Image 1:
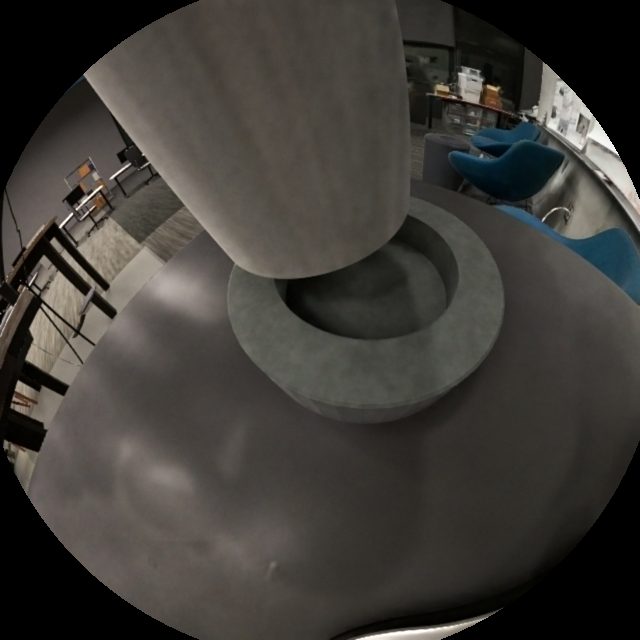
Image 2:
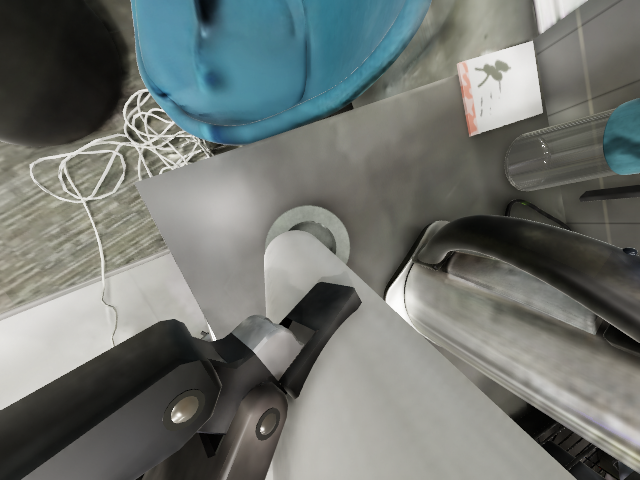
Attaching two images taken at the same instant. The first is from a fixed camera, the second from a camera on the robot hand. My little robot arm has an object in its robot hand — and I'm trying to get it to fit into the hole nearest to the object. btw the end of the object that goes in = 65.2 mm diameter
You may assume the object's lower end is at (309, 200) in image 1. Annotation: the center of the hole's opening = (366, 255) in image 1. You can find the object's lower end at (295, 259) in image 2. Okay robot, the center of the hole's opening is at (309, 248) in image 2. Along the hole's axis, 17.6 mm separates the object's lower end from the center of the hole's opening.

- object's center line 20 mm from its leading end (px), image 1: (290, 150)
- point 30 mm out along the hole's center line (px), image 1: (363, 175)
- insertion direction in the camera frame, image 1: [0.15, 0.53, 0.84]
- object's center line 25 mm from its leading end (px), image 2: (299, 268)
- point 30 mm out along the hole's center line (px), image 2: (314, 252)
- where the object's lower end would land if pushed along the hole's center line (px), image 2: (293, 256)
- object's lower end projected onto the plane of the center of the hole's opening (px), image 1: (318, 239)
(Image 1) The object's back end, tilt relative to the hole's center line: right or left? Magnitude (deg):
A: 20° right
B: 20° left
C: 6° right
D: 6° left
D
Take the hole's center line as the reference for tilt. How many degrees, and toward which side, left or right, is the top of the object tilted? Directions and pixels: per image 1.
6 degrees, left
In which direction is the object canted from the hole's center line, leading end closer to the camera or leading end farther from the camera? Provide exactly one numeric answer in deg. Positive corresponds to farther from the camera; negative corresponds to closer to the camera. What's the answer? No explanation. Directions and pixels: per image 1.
9
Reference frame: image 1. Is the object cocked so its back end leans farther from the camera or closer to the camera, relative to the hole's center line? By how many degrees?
9° closer
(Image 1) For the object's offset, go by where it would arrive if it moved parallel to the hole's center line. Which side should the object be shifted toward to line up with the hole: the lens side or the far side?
the lens side
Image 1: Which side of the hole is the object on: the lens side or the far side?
the far side
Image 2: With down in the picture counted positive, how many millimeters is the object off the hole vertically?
8.5 mm
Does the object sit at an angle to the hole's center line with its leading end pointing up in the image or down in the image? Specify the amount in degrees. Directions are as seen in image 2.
9° up
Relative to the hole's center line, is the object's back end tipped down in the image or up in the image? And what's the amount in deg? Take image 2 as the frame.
9° down
